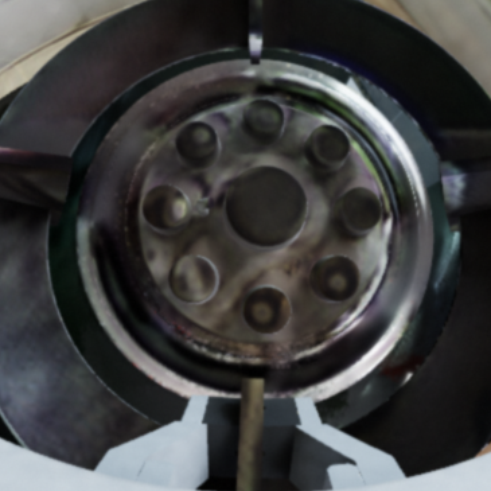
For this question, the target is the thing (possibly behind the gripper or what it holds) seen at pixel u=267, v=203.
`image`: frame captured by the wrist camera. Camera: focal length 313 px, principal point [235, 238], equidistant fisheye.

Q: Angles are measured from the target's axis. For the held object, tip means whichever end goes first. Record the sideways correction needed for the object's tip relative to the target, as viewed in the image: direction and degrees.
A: Left, 3°
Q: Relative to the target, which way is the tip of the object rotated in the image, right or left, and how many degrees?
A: Right, 3 degrees
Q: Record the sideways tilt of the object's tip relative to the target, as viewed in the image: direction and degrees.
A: Right, 3°
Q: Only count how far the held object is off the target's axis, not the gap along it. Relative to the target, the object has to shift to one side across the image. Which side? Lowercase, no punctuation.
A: right
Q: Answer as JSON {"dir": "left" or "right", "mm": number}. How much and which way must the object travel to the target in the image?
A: {"dir": "right", "mm": 7}
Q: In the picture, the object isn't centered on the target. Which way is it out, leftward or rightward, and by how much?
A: Leftward, 7 mm
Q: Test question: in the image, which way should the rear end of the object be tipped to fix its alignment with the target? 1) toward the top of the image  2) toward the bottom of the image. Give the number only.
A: 2
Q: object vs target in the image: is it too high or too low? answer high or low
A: low
